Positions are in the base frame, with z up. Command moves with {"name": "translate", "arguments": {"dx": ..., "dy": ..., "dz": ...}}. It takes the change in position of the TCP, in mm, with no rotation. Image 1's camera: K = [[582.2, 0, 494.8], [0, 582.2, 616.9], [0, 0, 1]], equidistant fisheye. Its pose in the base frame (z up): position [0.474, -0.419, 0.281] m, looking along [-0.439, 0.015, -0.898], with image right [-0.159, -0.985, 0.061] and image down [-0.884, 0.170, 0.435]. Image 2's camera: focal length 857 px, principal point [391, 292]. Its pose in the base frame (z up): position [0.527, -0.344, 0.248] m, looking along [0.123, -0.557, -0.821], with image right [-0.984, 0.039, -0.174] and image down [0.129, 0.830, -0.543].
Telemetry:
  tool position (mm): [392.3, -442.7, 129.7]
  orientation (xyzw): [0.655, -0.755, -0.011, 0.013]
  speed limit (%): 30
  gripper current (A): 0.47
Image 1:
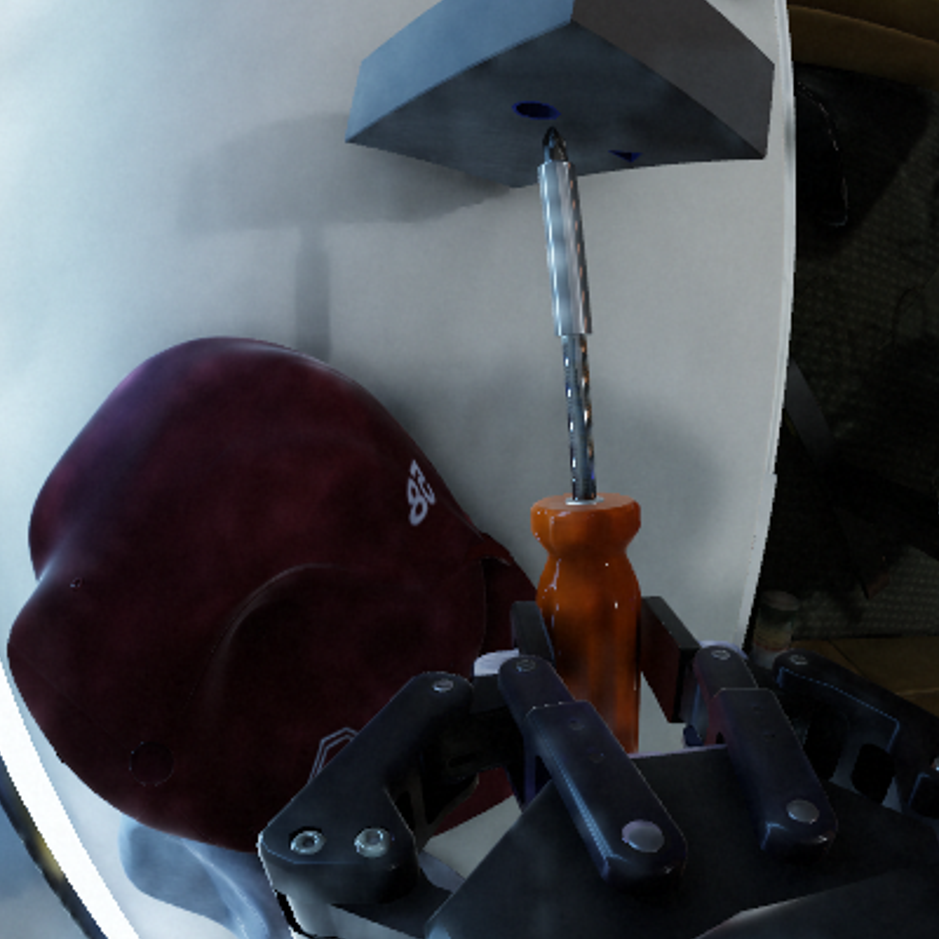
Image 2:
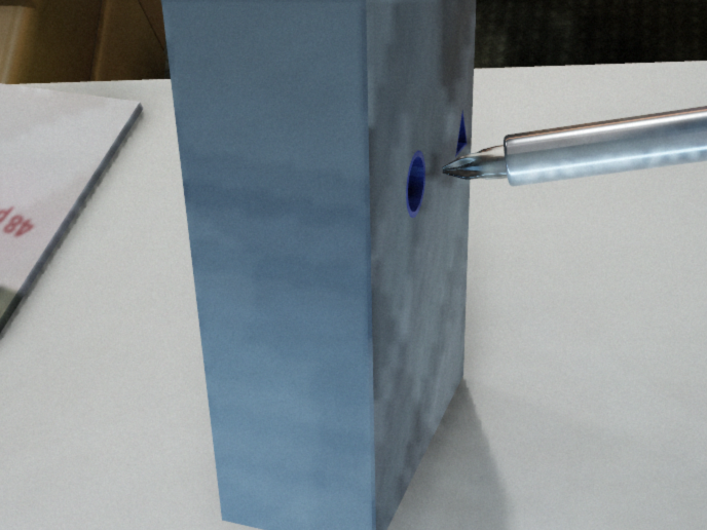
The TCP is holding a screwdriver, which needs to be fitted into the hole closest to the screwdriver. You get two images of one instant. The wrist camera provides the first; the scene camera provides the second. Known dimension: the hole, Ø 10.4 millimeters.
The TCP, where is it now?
[392.3, -442.7, 129.7]
